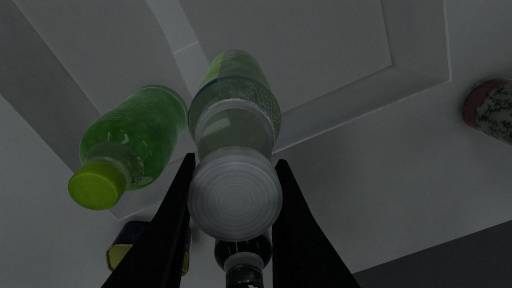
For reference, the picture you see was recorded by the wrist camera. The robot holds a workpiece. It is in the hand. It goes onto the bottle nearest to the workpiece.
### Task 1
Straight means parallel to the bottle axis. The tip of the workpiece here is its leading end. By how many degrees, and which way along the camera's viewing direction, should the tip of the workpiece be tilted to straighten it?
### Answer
9.1° toward the camera
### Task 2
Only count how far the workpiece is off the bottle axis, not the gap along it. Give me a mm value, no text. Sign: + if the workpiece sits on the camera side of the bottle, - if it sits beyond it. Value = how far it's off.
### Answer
-14
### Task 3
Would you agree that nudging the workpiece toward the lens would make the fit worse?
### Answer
No
